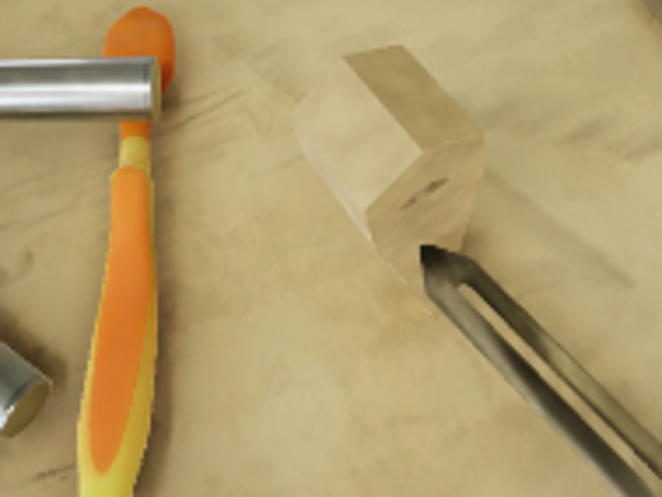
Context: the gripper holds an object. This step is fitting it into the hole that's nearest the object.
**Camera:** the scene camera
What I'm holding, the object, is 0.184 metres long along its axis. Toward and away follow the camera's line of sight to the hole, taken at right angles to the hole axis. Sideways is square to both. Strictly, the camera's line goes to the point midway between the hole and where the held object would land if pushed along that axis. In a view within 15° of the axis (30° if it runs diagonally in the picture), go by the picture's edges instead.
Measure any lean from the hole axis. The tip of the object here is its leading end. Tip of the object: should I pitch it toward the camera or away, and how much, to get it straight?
Away, 5°
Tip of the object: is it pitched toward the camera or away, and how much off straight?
Toward, 5°
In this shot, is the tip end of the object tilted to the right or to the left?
It's tilted to the left.
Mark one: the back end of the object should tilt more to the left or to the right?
left
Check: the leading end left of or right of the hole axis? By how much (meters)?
Left, 0.0063 m
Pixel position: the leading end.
(421, 245)
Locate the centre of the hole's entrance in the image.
(426, 191)
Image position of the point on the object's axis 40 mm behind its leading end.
(605, 442)
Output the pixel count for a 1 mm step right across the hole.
6.0
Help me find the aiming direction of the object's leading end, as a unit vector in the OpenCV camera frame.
[-0.55, -0.70, 0.46]
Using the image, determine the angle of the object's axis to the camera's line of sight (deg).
74 deg
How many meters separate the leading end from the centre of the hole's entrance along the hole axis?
0.0069 m
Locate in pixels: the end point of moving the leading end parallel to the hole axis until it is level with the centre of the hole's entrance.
(397, 215)
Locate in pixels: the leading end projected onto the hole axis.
(451, 221)
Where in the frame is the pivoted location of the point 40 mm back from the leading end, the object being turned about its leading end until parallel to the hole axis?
(587, 454)
